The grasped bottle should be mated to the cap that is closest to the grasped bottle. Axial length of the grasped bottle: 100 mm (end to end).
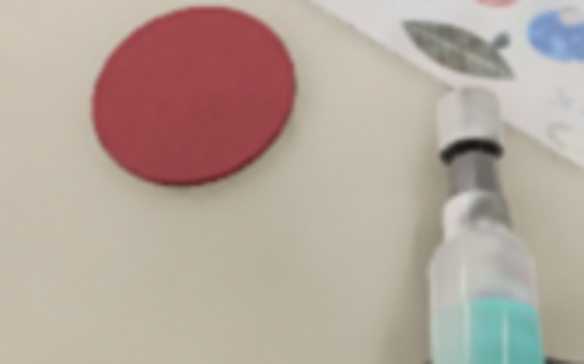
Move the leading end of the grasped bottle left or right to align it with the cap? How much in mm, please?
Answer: 0 mm
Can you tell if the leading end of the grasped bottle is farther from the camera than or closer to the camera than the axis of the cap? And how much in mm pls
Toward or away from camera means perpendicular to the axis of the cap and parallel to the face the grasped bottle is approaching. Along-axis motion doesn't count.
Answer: Unclear from this view: probably between 5 mm closer and 7 mm farther. A closer look or another angle would help.
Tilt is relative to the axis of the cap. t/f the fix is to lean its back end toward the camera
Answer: false
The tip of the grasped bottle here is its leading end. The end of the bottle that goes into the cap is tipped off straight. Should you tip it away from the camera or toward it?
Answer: toward
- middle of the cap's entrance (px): (471,154)
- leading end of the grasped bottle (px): (473,167)
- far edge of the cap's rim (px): (472,167)
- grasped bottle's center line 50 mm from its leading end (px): (482,283)
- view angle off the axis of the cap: 60°
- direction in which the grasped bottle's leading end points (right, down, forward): [-0.02, -0.90, 0.44]
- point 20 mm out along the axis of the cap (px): (475,200)
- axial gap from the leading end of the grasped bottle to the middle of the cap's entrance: 8 mm
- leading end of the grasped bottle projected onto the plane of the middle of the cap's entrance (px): (472,149)
